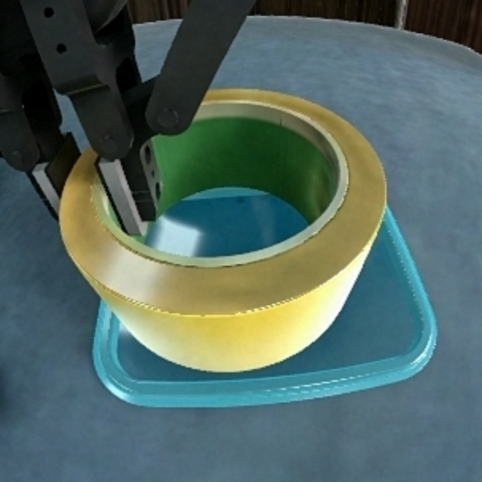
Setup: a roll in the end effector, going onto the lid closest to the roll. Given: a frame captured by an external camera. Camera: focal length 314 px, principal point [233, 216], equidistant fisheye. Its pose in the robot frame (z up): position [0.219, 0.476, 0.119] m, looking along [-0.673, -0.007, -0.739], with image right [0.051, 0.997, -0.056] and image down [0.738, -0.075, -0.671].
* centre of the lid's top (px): [262, 263]
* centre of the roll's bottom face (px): [227, 247]
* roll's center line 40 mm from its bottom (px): [219, 175]
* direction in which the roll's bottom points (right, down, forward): [0.06, 0.68, 0.73]
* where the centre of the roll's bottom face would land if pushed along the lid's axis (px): [228, 255]
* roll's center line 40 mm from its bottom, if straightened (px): [219, 176]
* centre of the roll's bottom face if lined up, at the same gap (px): [263, 256]
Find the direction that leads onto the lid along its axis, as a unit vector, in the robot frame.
[0.00, 0.00, -1.00]
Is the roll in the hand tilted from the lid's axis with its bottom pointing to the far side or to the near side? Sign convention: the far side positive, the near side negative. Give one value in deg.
0
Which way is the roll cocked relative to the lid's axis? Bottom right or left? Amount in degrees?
0 degrees
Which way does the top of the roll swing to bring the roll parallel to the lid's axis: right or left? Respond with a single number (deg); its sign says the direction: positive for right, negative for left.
0
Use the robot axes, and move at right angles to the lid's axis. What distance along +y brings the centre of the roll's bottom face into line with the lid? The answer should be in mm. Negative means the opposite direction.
15
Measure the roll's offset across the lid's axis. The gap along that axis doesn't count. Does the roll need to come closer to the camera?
Yes.
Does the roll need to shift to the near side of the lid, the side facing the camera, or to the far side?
near
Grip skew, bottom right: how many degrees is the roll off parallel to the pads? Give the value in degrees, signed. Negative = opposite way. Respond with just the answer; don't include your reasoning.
0
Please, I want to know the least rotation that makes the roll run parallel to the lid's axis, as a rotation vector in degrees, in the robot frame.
[0, 0, 0]
